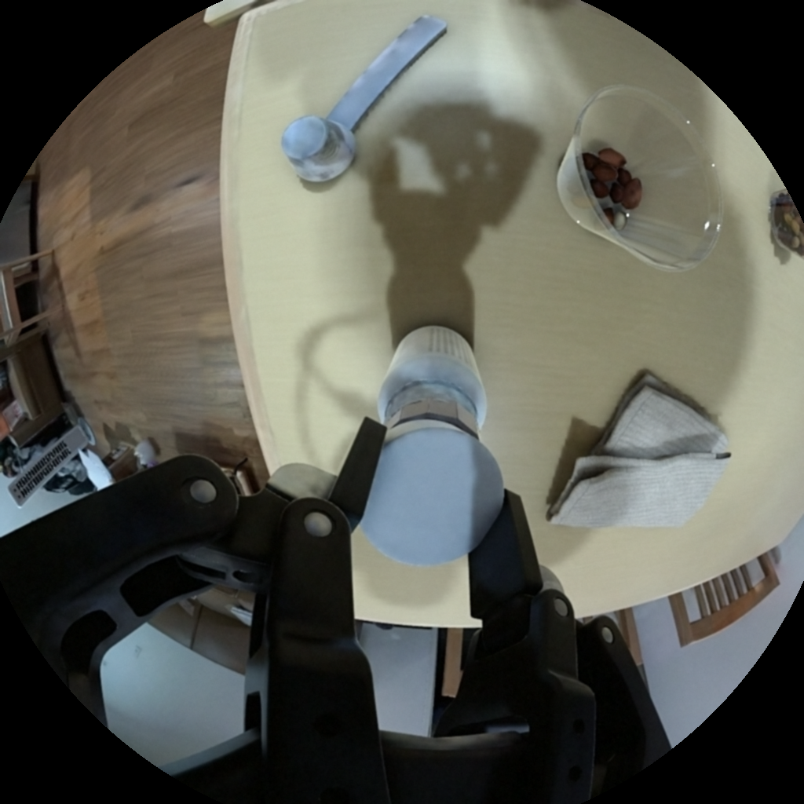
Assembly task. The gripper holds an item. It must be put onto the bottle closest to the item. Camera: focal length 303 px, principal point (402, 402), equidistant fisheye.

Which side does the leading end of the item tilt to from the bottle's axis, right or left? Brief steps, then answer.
Leading end at (423, 484)
10 mm back along its center line: (429, 495)
If it were straight, that would be at (422, 506)
The difference has a component of 6.2 px right
At about 3.26 px/mm, that's 6.2 / 3.26 = 1.9 mm
Its rear end leans asin(1.9 / 10) = 11° that way, so its leading end points left
Answer: left
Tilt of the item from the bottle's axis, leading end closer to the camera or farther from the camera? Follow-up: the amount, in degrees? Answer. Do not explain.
25° farther
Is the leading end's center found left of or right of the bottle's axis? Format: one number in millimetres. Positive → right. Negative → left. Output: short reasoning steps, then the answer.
Leading end at (423, 484), bottle at (430, 458)
Gap along the axis ≈ 11.3 mm
Pushed straight on, it lands at (425, 463)
Its miss has a component of 5.1 px left
Scale that way ≈ 2.76 px/mm
Offset = 5.1 / 2.76 = 1.8 mm
Answer: -1.8
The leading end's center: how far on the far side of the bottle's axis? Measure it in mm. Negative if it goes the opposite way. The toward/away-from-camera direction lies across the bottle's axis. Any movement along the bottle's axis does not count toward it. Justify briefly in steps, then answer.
Leading end at (423, 484), bottle at (430, 458)
Gap along the axis ≈ 11.3 mm
Pushed straight on, it lands at (425, 463)
Its miss has a component of 5.1 px farther from the camera
Scale that way ≈ 2.13 px/mm
Offset = 5.1 / 2.13 = 2.4 mm
Answer: 2.4
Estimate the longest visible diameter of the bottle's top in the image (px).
106
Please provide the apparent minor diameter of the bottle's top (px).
82
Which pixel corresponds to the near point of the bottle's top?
(433, 412)
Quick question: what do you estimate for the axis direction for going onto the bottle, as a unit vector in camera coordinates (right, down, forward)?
[0.11, -0.47, 0.88]
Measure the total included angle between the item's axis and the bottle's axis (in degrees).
27
